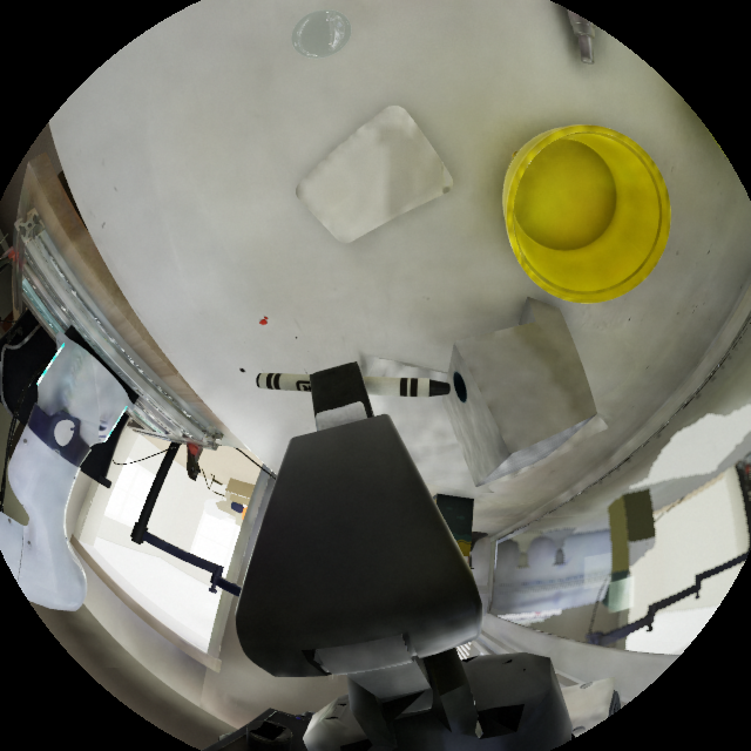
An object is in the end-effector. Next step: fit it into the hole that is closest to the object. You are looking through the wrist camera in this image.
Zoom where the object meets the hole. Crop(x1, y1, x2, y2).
crop(360, 340, 480, 460)
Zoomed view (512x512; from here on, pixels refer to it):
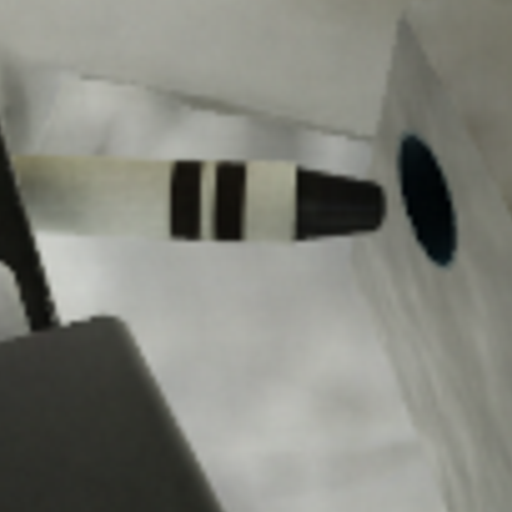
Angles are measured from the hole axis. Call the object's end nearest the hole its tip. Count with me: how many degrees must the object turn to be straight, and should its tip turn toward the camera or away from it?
13 degrees, away from the camera.
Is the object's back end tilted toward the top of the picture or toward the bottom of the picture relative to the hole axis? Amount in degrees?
up, 18°
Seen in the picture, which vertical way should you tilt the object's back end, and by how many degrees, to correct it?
Down, 18°
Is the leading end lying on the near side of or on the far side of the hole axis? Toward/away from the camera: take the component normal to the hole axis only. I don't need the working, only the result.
far side
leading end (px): (384, 207)
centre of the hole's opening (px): (426, 200)
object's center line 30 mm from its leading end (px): (77, 195)
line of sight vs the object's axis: 86°
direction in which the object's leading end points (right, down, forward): [0.98, 0.03, -0.19]
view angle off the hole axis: 70°
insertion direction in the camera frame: [0.96, -0.25, 0.07]
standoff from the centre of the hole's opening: 2 mm
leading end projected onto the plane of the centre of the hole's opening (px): (407, 200)
